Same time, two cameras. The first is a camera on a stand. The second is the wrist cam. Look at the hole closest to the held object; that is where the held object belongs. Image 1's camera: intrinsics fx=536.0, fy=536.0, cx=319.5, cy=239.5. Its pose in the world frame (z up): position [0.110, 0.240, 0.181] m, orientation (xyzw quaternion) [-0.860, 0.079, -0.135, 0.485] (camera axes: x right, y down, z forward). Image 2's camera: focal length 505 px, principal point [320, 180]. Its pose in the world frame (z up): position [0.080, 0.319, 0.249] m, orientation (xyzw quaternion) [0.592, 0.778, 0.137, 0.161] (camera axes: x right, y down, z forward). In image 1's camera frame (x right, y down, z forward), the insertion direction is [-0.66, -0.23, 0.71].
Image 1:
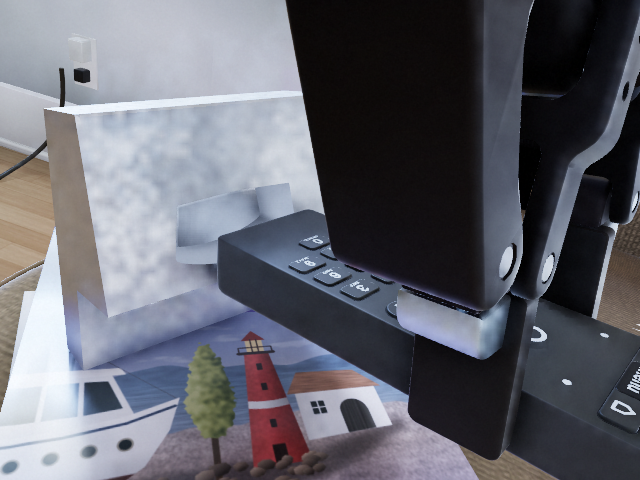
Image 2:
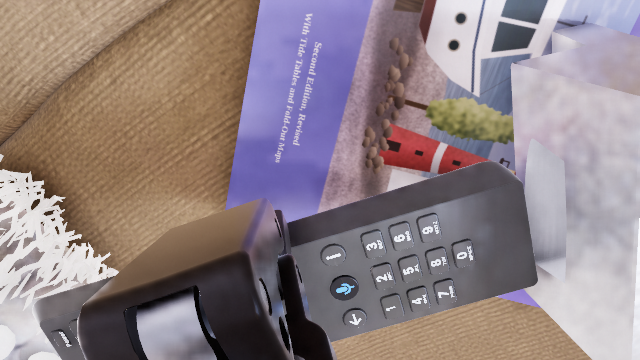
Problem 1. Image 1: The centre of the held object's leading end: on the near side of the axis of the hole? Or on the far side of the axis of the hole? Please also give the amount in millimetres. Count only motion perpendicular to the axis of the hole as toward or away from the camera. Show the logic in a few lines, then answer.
Image 1: leading end at [263, 249], hole at [239, 225]
Image 2: leading end at [520, 219], hole at [544, 211]
Let g be the gap along the axis, d the offset away from image 1's camera, and s the offset downward in image 1
s ≈ 4.8 mm
In image 1 it looks 10.6 mm out along the axis: 0.59 g + 0.81 d - 0.02 s = 10.6
In image 2 it looks 8.5 mm out along the axis: 0.89 g + 0.41 d + 0.21 s = 8.5
Solving: g = 3.5 mm, d = 10.6 mm
Answer: 10.6 mm to the far side

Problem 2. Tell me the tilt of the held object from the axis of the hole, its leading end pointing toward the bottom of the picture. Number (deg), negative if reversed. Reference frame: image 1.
-2

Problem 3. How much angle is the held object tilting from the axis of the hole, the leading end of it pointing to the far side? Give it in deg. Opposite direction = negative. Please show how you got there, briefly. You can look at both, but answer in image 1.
Leading end at [263, 249]
50 mm back along its center line: [377, 303]
If it were straight, that would be at [366, 292]
The difference has a component of 15.7 px to the far side
At about 2.14 px/mm, that's 15.7 / 2.14 = 7.3 mm
Its rear end leans asin(7.3 / 50) = 8° that way, so its leading end points to the near side
Answer: -8
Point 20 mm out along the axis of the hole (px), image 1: [275, 238]
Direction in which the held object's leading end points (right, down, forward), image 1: [-0.74, -0.30, 0.60]
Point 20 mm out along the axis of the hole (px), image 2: [488, 225]
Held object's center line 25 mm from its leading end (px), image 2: [452, 239]
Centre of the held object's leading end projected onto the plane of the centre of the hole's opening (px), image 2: [529, 216]
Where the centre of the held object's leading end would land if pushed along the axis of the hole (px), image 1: [257, 246]
